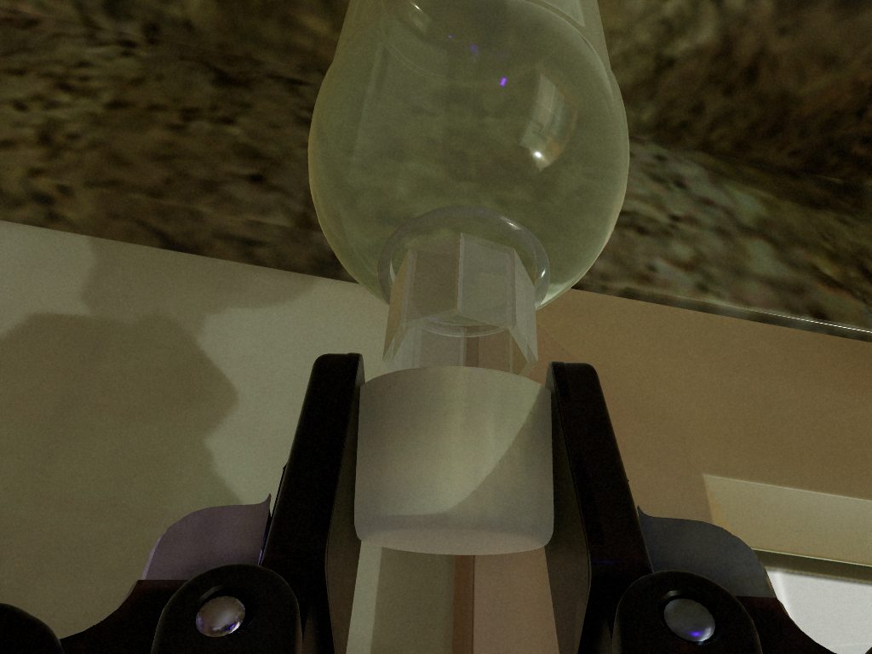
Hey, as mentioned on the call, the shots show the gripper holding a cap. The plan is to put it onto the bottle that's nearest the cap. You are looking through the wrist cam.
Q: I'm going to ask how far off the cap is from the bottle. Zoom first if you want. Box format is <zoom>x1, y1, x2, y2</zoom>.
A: <zoom>250, 230, 630, 610</zoom>
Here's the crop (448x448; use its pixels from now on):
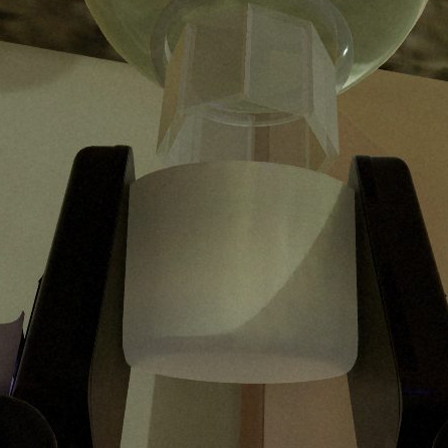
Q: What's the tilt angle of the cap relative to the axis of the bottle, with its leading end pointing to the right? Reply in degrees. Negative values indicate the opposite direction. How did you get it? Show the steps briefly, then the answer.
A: Leading end at [242, 202]
10 mm back along its center line: [239, 285]
If it were straight, that would be at [239, 274]
The difference has a component of 1.1 px to the right
At about 8.86 px/mm, that's 1.1 / 8.86 = 0.1 mm
Its tail end leans asin(0.1 / 10) = 1° that way, so its leading end points to the left
Answer: -1
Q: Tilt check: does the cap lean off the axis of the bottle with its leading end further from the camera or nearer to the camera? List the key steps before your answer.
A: If it were straight, the cap would be seen about 54° from end-on
It's seen about 71° from end-on
Its tail end leans 71 - 54 = 17° further from the camera, so its leading end points nearer to the camera
Answer: nearer
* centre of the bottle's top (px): [246, 155]
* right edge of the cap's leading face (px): [360, 206]
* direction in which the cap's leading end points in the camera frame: [0.04, -0.91, 0.41]
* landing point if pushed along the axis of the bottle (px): [244, 154]
